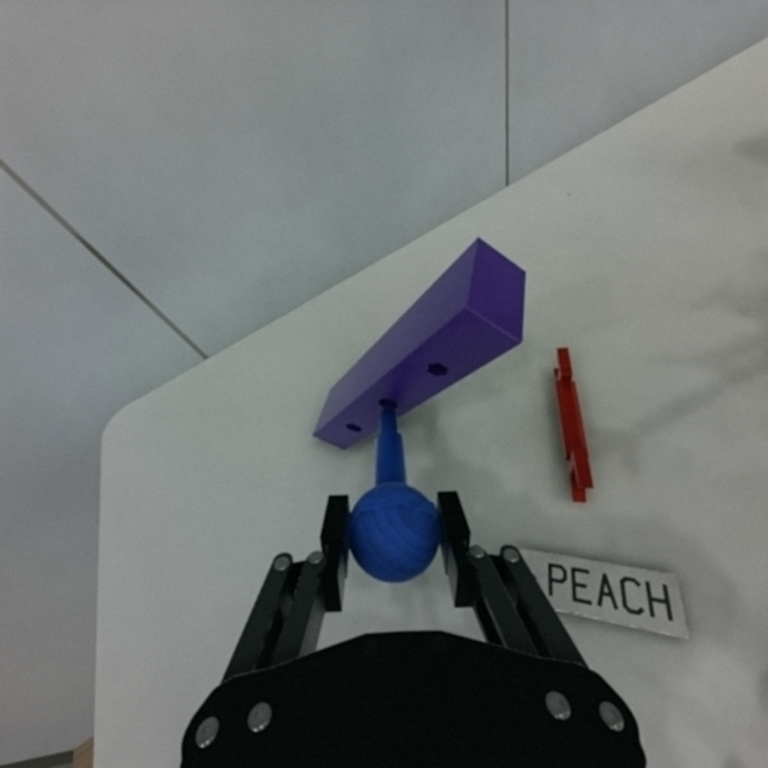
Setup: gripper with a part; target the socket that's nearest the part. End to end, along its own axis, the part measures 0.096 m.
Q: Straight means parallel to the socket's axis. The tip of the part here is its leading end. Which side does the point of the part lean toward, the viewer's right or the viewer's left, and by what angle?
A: The viewer's left, 10°

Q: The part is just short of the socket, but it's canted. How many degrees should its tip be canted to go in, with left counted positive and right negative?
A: -10°

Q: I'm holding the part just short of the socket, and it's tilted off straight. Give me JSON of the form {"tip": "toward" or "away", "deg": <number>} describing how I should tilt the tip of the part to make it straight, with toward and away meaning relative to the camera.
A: {"tip": "toward", "deg": 28}
